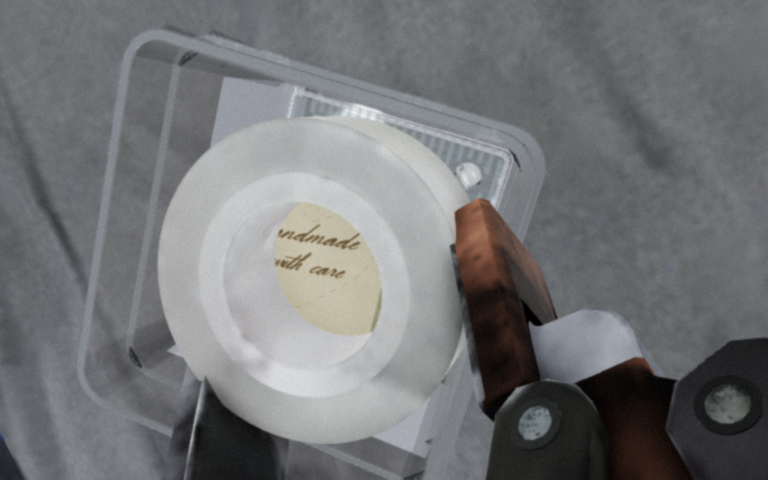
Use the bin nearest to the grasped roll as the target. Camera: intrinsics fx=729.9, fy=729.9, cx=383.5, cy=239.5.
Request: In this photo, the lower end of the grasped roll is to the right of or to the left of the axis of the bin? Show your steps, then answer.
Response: Leading end at (342, 263), bin at (274, 287)
Gap along the axis ≈ 27.8 mm
Pushed straight in, it lands at (387, 233)
Its miss has a component of 113.6 px to the right
Scale that way ≈ 4.13 px/mm
Offset = 113.6 / 4.13 = 27.5 mm
Answer: Right

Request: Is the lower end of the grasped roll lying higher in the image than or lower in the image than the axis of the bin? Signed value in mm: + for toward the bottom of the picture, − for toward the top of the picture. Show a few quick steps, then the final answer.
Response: Leading end at (342, 263), bin at (274, 287)
Gap along the axis ≈ 27.8 mm
Pushed straight in, it lands at (387, 233)
Its miss has a component of 62.1 px toward the top of the picture
Scale that way ≈ 4.28 px/mm
Offset = 62.1 / 4.28 = 14.5 mm
Answer: -14.5

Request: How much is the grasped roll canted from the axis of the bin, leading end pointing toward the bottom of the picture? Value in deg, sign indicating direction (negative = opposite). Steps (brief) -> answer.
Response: Leading end at (342, 263)
10 mm back along its center line: (321, 275)
If it were straight, that would be at (322, 277)
The difference has a component of 2.0 px toward the top of the picture
At about 5.65 px/mm, that's 2.0 / 5.65 = 0.4 mm
Its rear end leans asin(0.4 / 10) = 2° that way, so its leading end points toward the bottom of the picture
Answer: 2

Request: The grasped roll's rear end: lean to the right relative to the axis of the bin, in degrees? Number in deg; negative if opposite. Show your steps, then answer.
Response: Leading end at (342, 263)
10 mm back along its center line: (321, 275)
If it were straight, that would be at (322, 277)
The difference has a component of 0.7 px to the left
At about 5.46 px/mm, that's 0.7 / 5.46 = 0.1 mm
Its rear end leans asin(0.1 / 10) = 1° that way, so its leading end points to the right
Answer: -1
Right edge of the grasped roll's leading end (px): (487, 275)
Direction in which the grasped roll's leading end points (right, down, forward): [0.31, -0.17, 0.94]
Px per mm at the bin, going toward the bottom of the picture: 4.1
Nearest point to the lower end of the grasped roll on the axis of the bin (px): (213, 324)
